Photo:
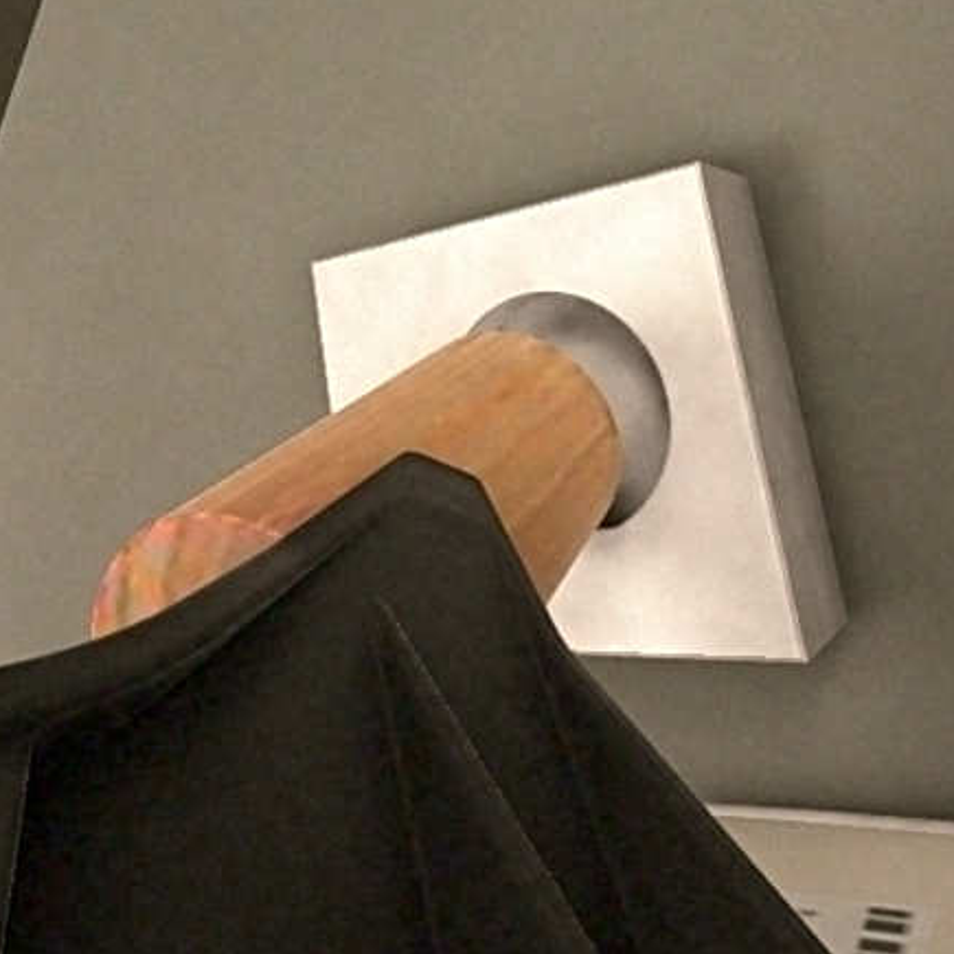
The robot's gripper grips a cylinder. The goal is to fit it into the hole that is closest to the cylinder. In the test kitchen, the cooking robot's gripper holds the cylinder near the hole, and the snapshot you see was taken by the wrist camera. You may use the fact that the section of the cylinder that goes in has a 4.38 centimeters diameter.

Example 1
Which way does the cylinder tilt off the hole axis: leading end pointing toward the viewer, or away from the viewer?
away

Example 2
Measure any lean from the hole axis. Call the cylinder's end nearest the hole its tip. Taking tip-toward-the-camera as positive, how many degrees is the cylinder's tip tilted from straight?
-6 degrees

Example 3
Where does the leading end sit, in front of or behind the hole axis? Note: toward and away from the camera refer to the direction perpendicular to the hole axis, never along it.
behind

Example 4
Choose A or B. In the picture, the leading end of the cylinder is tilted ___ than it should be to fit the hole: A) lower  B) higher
B
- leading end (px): (506, 441)
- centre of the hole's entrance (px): (549, 413)
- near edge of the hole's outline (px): (666, 390)
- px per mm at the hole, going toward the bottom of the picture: 5.2
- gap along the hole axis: 9.4 mm
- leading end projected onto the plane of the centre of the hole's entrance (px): (529, 436)
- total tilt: 15°
